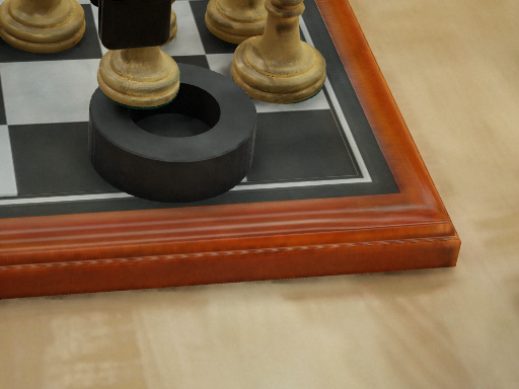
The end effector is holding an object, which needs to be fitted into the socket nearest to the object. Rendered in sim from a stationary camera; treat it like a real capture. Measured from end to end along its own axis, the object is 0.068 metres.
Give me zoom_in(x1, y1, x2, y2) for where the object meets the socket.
zoom_in(40, 0, 290, 250)
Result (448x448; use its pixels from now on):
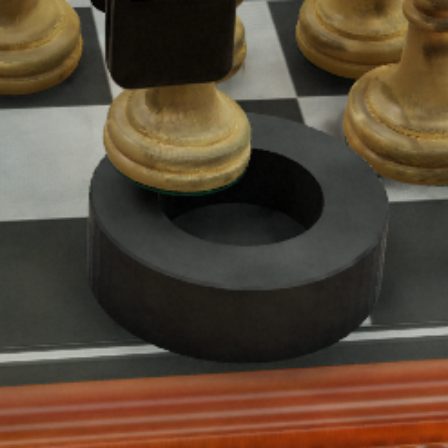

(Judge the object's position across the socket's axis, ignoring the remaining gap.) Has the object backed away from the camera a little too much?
Yes

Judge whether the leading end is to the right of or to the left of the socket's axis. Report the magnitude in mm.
left, 12.9 mm

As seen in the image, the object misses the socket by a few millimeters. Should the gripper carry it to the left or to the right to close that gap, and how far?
To the right, 12.9 mm
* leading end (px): (176, 151)
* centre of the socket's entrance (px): (240, 195)
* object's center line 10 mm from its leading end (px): (181, 108)
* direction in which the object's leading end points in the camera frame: [-0.15, 0.77, 0.62]
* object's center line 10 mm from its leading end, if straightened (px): (178, 108)
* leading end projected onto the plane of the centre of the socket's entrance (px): (174, 185)
